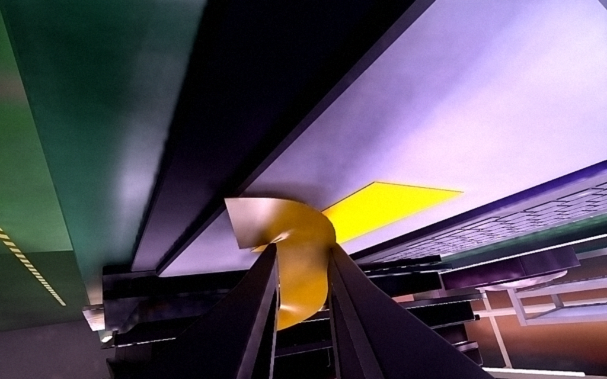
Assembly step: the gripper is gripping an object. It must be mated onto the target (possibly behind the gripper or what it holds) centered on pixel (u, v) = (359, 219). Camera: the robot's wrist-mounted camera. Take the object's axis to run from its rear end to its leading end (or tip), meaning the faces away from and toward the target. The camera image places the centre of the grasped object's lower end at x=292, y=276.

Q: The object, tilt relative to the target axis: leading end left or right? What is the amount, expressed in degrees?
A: Left, 2°
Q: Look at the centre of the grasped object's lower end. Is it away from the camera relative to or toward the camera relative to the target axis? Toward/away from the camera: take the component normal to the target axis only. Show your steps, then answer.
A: Leading end at x=292, y=276, target at x=359, y=219
Gap along the axis ≈ 17.4 mm
Pushed straight on, it lands at x=285, y=231
Its miss has a component of 2.3 px toward the camera
Scale that way ≈ 0.58 px/mm
Offset = 2.3 / 0.58 = 4.0 mm
Answer: Toward
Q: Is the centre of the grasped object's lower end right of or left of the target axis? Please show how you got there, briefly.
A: Leading end at x=292, y=276, target at x=359, y=219
Gap along the axis ≈ 17.4 mm
Pushed straight on, it lands at x=285, y=231
Its miss has a component of 74.7 px left
Scale that way ≈ 2.48 px/mm
Offset = 74.7 / 2.48 = 30.1 mm
Answer: Left
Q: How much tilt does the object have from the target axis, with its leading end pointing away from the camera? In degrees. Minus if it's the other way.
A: 19
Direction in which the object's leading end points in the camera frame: [-0.17, -0.76, 0.63]
